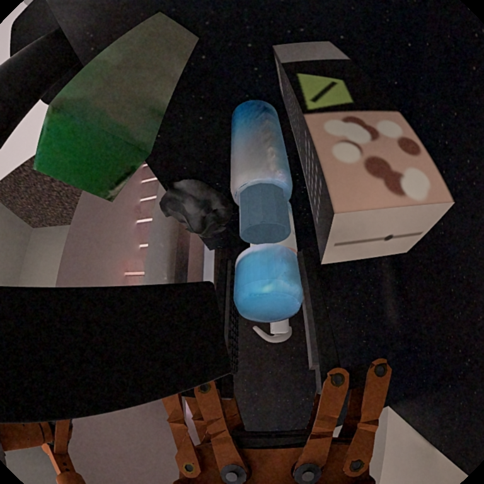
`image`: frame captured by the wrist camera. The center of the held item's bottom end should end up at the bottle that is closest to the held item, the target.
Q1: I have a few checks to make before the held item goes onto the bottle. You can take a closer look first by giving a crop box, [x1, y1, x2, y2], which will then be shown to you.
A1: [210, 210, 380, 380]
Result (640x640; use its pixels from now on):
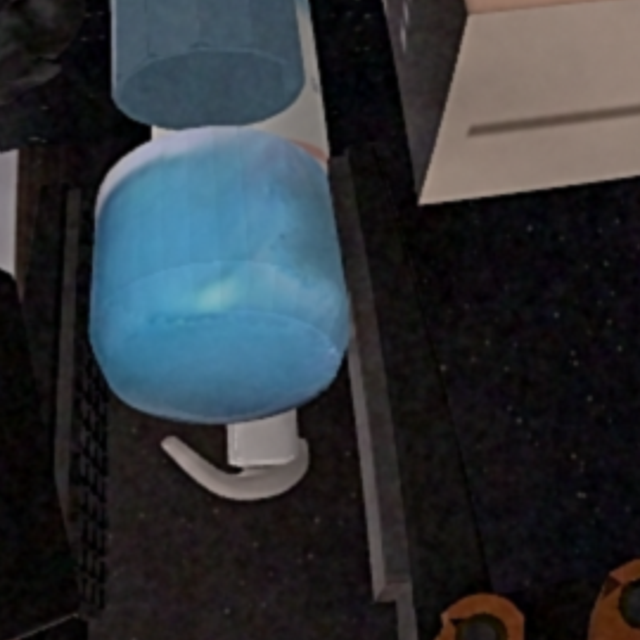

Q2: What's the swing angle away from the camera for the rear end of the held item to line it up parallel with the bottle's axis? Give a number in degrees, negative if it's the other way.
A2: +22

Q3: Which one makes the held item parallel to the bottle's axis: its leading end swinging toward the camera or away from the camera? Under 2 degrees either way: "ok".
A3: Toward

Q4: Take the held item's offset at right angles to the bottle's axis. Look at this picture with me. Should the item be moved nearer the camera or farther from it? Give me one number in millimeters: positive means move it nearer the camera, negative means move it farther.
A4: +2 mm

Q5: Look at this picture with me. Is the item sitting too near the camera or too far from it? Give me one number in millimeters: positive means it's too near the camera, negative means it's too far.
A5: -2 mm

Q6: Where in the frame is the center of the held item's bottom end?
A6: (215, 211)

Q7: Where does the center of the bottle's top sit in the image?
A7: (208, 93)

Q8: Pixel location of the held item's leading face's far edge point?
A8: (218, 280)

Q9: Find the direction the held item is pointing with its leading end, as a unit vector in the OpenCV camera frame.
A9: [0.03, -0.69, 0.72]

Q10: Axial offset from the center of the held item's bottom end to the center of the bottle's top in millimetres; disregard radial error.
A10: 20 mm

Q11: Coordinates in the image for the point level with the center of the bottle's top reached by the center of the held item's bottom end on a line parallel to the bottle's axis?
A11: (207, 99)

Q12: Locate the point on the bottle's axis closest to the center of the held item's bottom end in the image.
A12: (216, 206)
